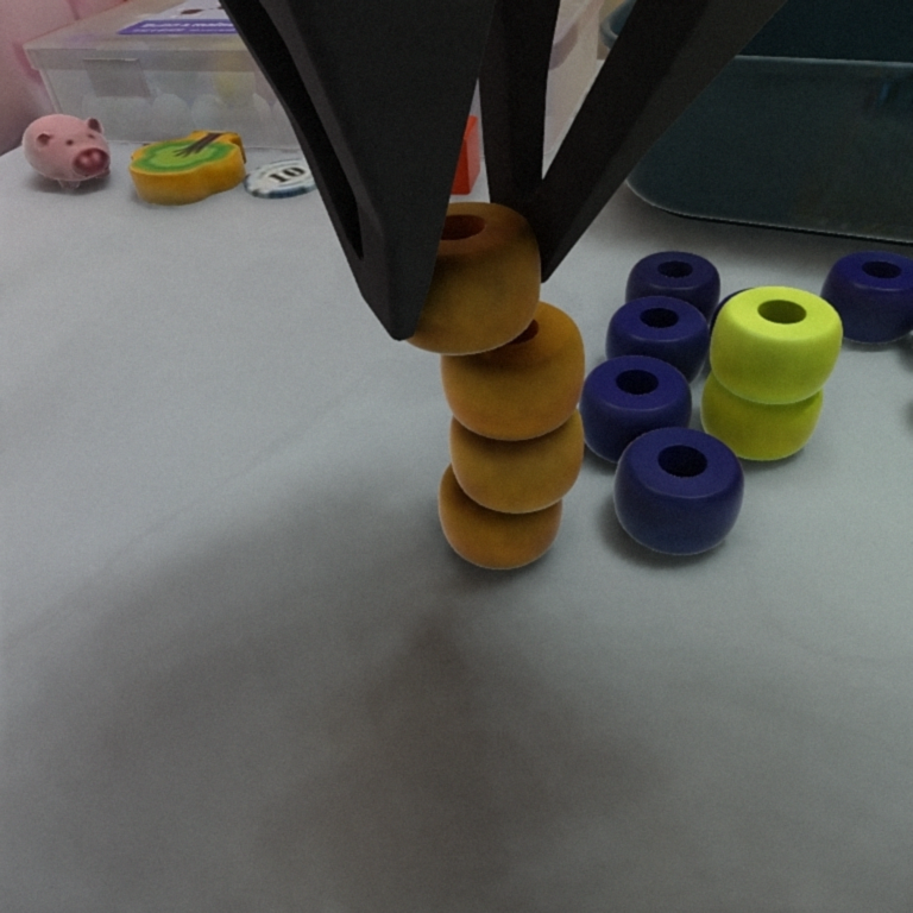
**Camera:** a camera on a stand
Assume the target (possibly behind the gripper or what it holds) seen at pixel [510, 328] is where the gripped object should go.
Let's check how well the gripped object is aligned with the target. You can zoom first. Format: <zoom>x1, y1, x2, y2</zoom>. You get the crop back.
<zoom>230, 120, 630, 520</zoom>
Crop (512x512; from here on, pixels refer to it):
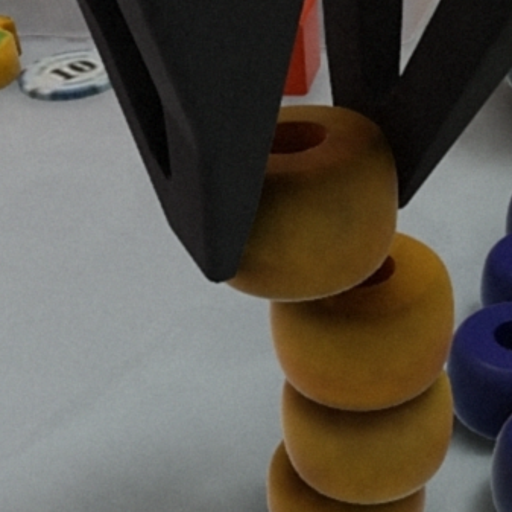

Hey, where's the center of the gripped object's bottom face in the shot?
[300, 259]

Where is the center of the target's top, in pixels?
[359, 267]

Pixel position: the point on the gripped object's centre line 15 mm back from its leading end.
[290, 161]

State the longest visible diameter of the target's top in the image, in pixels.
167 px

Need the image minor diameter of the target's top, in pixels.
92 px

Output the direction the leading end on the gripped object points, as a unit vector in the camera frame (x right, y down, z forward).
[0.10, 0.77, 0.63]

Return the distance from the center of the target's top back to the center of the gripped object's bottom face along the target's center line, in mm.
3.7 mm

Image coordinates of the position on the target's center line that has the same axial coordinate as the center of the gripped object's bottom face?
[359, 245]

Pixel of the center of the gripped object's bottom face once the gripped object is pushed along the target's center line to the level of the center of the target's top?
[302, 280]

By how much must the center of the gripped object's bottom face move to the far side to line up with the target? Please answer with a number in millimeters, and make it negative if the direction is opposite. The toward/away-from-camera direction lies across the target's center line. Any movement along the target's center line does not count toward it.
2.7

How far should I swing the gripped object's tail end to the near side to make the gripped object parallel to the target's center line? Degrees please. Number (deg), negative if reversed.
3

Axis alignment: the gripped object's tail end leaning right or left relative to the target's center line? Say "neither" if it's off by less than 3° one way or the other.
neither

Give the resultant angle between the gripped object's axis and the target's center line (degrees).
3°
